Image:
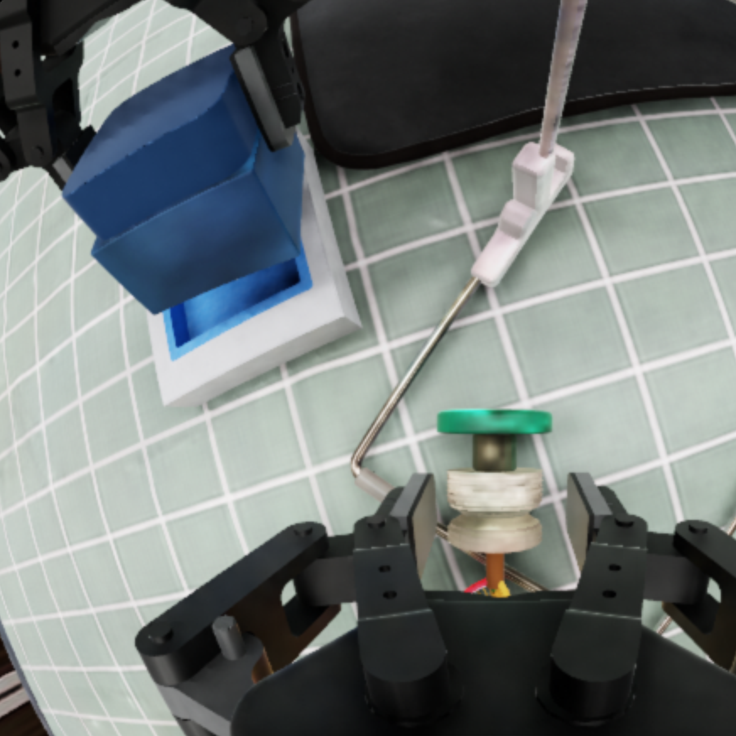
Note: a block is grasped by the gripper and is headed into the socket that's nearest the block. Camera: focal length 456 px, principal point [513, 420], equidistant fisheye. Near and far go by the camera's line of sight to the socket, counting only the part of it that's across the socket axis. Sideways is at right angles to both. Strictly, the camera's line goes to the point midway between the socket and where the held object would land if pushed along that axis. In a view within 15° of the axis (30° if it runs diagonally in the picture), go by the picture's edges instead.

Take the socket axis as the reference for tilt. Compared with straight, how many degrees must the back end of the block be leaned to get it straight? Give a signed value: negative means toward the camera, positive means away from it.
-13°
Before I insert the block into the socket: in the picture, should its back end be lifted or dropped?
Dropped
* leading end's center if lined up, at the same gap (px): [202, 237]
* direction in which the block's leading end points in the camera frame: [0.02, 0.35, 0.94]
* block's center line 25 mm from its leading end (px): [199, 180]
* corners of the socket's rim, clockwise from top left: [160, 224], [273, 157], [301, 281], [176, 349]
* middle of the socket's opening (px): [220, 248]
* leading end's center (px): [229, 226]
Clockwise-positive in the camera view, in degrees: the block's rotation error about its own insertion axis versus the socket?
5°
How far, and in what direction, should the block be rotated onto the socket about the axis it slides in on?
5 degrees counterclockwise
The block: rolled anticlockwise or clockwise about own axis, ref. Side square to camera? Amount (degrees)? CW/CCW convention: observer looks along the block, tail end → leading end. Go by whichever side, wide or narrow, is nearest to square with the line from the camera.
clockwise, 27 degrees
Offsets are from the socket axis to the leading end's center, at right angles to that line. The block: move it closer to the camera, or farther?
Farther
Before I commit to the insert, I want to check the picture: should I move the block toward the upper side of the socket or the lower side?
Move it toward the lower side in the picture.
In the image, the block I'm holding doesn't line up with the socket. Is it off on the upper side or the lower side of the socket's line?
upper
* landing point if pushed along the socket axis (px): [246, 238]
